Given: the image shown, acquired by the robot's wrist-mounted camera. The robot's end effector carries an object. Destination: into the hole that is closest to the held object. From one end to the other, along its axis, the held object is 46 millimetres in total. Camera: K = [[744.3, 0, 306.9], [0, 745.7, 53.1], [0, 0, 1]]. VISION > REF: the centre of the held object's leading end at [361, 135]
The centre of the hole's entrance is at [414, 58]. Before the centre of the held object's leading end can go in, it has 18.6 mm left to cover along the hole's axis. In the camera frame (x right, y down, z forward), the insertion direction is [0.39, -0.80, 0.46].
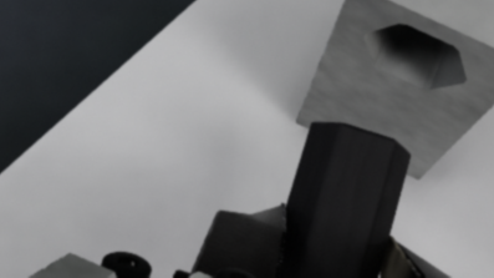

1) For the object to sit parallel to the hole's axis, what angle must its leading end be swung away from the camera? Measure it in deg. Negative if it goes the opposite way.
+15
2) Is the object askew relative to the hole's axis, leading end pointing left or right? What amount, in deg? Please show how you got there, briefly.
Leading end at [361, 135]
20 mm back along its center line: [335, 228]
If it were straight, that would be at [326, 221]
The difference has a component of 11.1 px right
At about 4.98 px/mm, that's 11.1 / 4.98 = 2.2 mm
Its rear end leans asin(2.2 / 20) = 6° that way, so its leading end points left
Answer: 6° left
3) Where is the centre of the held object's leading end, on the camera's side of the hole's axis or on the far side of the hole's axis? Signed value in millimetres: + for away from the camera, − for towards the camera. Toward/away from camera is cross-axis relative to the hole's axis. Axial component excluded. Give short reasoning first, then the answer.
Leading end at [361, 135], hole at [414, 58]
Gap along the axis ≈ 18.6 mm
Pushed straight in, it lands at [391, 65]
Its miss has a component of 15.2 px away from the camera
Scale that way ≈ 2.29 px/mm
Offset = 15.2 / 2.29 = 6.6 mm
Answer: +6.6
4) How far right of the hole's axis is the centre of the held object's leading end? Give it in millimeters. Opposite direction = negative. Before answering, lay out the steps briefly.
Leading end at [361, 135], hole at [414, 58]
Gap along the axis ≈ 18.6 mm
Pushed straight in, it lands at [391, 65]
Its miss has a component of 19.2 px left
Scale that way ≈ 4.6 px/mm
Offset = 19.2 / 4.6 = 4.2 mm
Answer: -4.2
